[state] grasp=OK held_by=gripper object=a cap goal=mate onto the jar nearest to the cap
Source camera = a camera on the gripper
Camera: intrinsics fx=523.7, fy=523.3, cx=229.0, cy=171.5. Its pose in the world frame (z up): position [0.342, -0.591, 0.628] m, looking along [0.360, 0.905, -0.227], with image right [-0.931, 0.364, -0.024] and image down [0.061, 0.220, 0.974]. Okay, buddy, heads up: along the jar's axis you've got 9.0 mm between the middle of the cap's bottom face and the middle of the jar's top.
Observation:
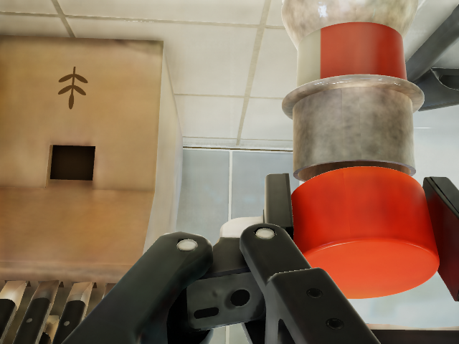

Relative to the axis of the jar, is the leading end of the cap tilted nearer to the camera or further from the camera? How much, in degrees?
further, 21°
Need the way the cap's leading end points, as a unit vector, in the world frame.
[0.13, 0.34, -0.93]
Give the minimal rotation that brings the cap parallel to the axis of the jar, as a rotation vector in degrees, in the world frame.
[-20, 8, 0]
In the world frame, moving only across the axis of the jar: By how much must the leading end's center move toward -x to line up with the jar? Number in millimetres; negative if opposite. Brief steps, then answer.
Move to the right ≈ -0.1 mm, along [-0.99, 0.14, 0.00]
Move further from the camera ≈ -3.0 mm, along [0.14, 0.99, 0.00]
x: -0.1 × -0.99 + -3.0 × 0.14 = -0.3 mm
Answer: 0.3
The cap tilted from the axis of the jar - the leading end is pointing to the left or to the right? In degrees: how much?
left, 5°
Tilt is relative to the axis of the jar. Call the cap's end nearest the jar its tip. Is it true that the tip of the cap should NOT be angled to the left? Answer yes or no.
yes
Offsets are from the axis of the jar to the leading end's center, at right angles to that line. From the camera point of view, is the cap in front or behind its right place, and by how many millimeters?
Behind, 3.0 mm
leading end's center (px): [354, 204]
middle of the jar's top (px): [353, 174]
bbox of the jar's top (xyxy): [292, 159, 415, 186]
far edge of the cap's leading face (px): [357, 235]
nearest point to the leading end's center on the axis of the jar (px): [353, 202]
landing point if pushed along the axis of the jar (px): [353, 176]
